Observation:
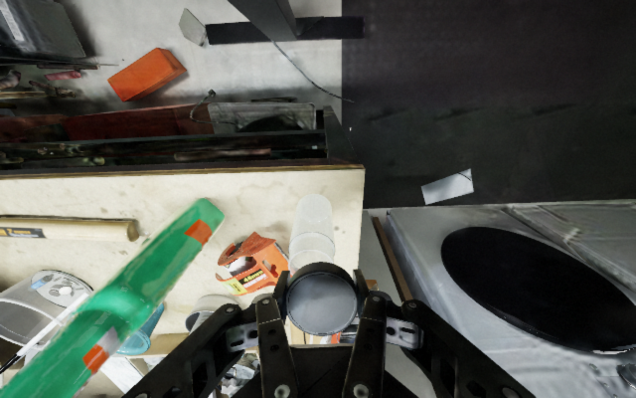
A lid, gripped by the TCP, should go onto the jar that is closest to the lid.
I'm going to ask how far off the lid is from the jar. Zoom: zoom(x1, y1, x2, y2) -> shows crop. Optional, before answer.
zoom(250, 200, 400, 350)
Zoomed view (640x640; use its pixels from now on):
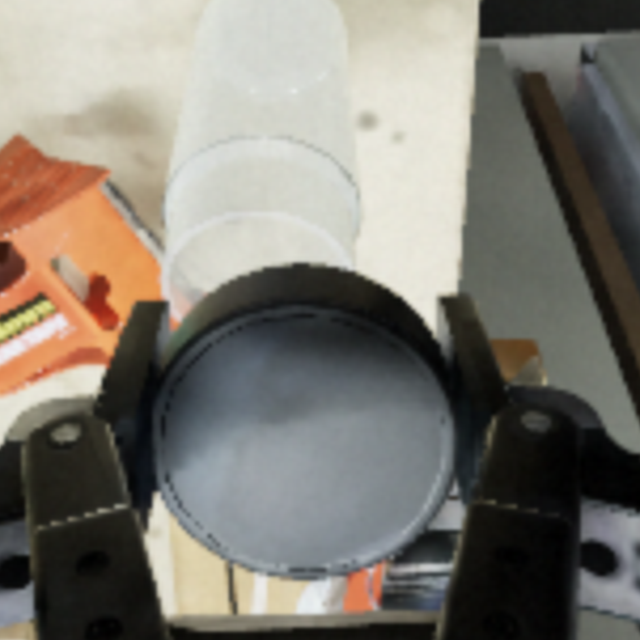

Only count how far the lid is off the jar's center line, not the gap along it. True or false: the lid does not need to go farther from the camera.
False

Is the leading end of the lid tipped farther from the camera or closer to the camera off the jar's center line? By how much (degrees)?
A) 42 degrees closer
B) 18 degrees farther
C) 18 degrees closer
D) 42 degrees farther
B

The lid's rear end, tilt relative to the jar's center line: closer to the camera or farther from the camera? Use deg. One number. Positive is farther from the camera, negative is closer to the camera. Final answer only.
-18

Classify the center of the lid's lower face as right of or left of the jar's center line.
Right

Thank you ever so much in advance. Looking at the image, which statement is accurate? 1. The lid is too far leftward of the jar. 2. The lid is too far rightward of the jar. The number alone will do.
2

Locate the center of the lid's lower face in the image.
(303, 399)

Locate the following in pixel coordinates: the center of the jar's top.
(258, 286)

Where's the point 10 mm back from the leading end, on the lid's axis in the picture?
(303, 437)

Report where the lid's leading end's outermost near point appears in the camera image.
(308, 261)

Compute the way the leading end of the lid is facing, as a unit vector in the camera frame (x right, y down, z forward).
[0.02, -0.18, 0.98]

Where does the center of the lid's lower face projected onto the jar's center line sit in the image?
(250, 427)

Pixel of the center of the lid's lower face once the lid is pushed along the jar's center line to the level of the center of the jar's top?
(302, 259)
